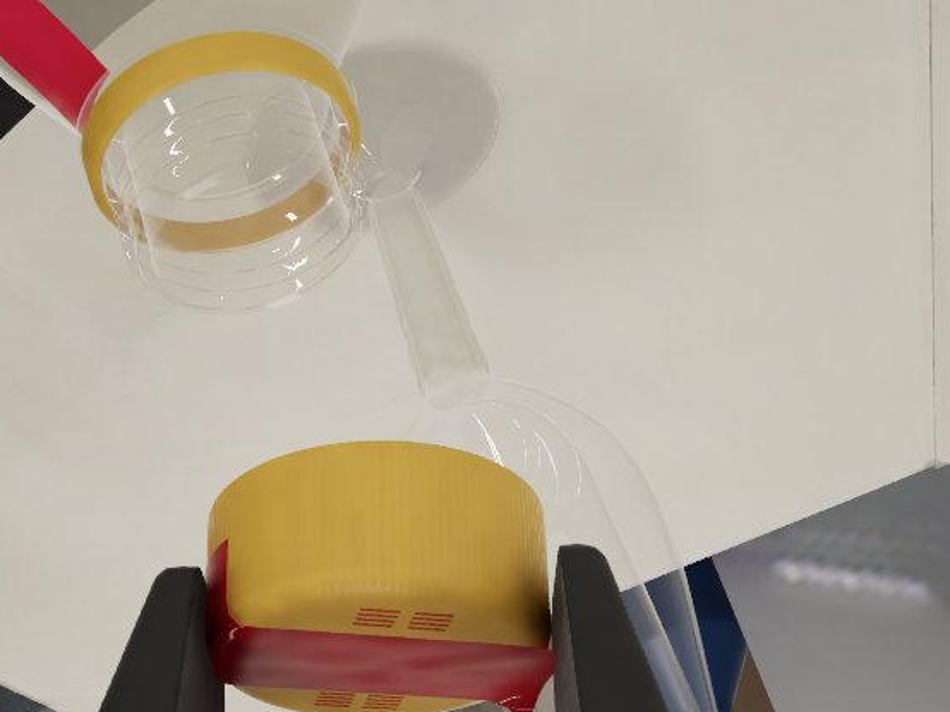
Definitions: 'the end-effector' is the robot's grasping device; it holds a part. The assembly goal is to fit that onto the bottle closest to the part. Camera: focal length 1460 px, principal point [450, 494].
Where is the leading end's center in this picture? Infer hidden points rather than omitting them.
[377, 528]
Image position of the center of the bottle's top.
[253, 245]
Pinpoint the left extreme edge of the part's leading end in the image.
[212, 540]
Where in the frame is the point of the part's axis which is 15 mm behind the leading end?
[380, 686]
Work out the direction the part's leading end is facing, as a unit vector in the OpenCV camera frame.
[-0.04, -0.87, 0.49]
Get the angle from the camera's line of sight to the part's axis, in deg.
62 degrees
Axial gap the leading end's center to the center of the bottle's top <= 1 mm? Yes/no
No
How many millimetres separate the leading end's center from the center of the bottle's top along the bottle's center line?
42 mm
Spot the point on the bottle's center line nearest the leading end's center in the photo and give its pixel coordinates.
[349, 589]
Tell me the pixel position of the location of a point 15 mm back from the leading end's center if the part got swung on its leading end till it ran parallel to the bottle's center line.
[422, 681]
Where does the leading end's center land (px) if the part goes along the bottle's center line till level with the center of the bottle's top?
[270, 170]
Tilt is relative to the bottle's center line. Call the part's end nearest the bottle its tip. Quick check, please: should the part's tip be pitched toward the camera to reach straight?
Yes
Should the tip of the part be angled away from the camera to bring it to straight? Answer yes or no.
no
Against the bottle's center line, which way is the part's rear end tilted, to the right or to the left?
Left
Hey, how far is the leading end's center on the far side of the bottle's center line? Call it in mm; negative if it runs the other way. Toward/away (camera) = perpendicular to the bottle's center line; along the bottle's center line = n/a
-11
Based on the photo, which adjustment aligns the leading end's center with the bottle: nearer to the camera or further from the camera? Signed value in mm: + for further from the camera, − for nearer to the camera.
11
